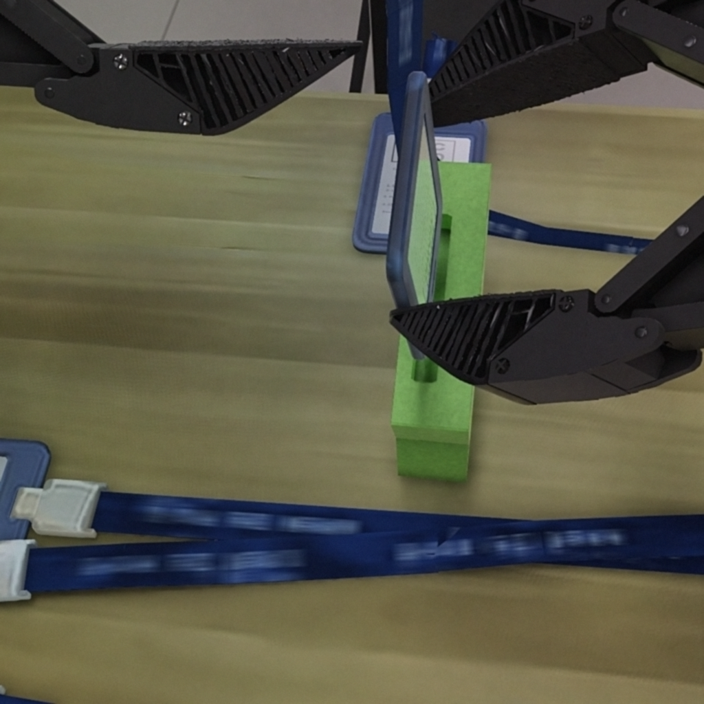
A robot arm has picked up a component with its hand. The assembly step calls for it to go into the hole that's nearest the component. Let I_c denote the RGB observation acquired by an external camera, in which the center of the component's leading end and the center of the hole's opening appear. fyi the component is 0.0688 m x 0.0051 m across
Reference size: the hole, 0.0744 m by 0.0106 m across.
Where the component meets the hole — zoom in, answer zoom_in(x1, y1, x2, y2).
zoom_in(330, 120, 680, 470)
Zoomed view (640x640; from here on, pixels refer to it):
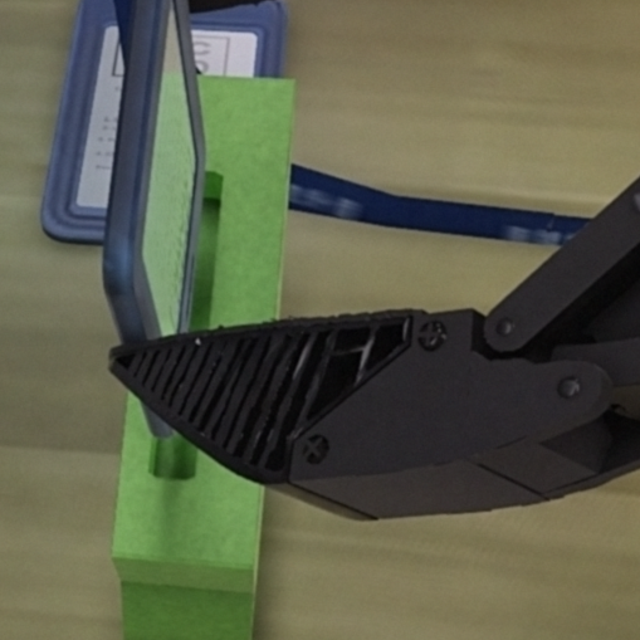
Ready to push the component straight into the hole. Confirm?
Yes. It's lined up and straight, so slide it straight in.
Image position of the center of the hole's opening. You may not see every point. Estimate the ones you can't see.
(186,321)
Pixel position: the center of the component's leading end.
(180,297)
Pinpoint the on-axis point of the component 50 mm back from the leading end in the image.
(164,215)
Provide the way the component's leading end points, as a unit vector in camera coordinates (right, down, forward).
[0.14, 0.25, 0.96]
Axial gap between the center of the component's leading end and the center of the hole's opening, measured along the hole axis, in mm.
16 mm
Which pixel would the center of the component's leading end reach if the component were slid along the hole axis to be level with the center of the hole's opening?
(183,320)
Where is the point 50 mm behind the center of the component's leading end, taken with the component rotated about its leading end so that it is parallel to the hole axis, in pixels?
(171,215)
